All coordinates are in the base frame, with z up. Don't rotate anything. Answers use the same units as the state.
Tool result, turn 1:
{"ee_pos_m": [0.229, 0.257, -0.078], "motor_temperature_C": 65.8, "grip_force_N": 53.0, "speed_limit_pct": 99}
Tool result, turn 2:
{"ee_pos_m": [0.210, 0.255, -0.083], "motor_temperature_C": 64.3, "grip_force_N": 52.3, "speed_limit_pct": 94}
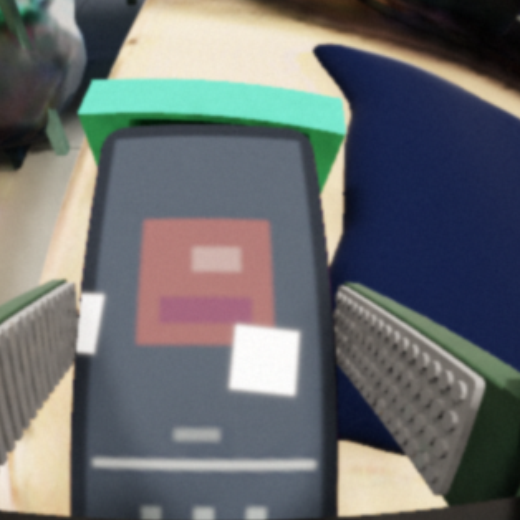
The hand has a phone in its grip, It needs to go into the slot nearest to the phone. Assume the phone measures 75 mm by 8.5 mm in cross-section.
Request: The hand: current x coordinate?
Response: 0.210
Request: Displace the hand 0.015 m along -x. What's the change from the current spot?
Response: [-0.015, 0.000, 0.000]
